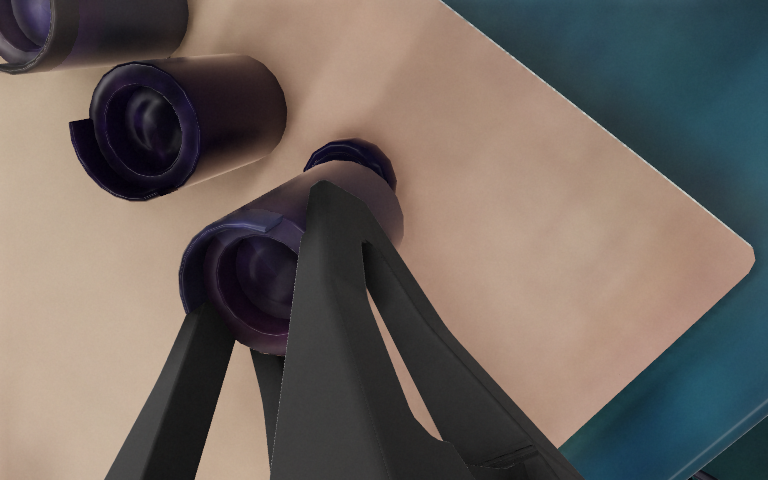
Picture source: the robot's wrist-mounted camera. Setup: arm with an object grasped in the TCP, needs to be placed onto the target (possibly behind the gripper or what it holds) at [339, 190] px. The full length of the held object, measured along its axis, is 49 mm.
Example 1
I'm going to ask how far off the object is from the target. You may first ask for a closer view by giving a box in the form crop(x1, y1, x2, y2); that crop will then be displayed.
crop(200, 100, 470, 370)
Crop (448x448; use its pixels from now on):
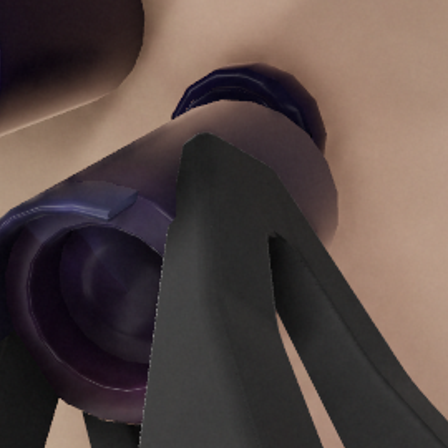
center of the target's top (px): (231, 150)
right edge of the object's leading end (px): (340, 208)
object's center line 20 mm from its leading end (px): (188, 243)
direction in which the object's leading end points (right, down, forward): [0.31, -0.32, 0.89]
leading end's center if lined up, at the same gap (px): (205, 166)

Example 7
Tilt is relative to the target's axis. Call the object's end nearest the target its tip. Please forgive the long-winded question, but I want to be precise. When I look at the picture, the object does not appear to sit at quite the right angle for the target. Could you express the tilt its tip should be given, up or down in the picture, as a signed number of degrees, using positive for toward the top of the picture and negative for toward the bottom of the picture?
-1.9°

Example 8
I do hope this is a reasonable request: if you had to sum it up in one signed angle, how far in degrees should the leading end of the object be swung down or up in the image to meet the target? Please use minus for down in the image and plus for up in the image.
-1.9°

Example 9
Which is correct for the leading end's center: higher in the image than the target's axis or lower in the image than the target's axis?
lower

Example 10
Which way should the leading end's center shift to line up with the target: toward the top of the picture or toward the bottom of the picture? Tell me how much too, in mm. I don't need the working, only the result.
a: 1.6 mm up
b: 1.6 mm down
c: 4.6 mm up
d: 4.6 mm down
c

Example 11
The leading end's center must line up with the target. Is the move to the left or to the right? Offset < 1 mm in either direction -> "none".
left

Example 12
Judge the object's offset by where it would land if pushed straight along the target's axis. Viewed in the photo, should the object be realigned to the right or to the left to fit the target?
Left

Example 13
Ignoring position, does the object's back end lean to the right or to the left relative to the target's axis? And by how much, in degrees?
right, 0.3°
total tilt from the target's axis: 1.9°
